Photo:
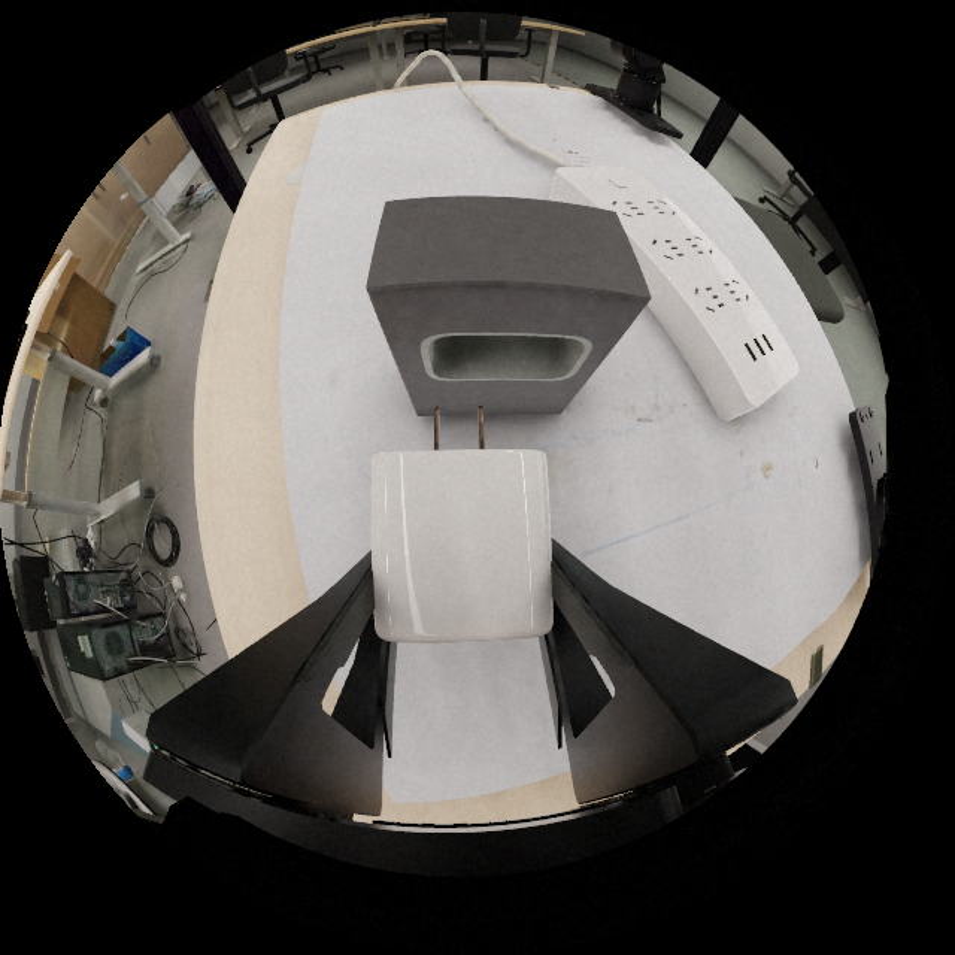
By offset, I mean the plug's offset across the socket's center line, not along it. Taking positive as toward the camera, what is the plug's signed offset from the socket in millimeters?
+3.6 mm
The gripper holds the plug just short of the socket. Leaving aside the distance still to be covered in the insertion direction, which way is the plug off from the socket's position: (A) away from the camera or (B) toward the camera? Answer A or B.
B
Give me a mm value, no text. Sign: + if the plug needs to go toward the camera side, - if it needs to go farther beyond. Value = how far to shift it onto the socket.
-3.6
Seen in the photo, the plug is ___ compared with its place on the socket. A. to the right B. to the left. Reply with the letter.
B
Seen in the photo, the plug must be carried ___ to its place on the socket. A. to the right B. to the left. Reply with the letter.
A
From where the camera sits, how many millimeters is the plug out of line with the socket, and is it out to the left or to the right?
15.5 mm, to the left
